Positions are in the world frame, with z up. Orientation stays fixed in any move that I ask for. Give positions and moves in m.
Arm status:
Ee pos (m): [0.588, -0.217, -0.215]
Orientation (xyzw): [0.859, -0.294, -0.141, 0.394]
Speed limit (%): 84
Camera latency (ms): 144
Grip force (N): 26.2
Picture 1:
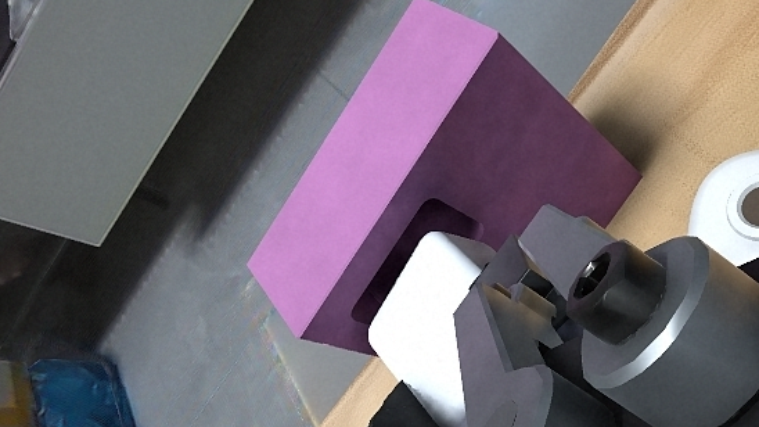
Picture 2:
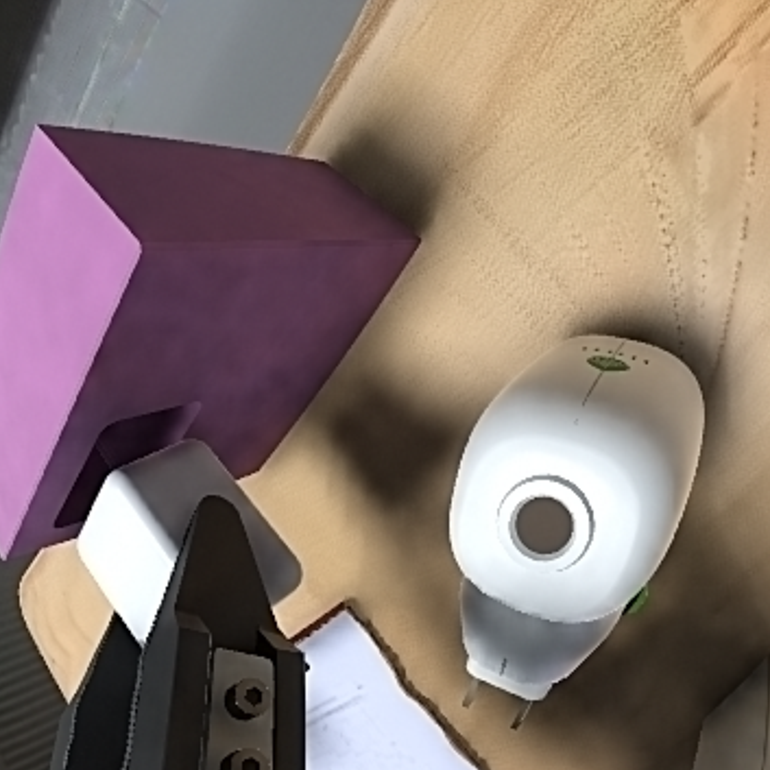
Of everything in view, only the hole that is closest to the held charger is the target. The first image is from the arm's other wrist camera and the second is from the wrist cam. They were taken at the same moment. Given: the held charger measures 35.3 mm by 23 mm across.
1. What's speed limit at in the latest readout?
84%
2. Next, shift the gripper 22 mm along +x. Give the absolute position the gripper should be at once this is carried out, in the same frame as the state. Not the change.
[0.610, -0.217, -0.215]
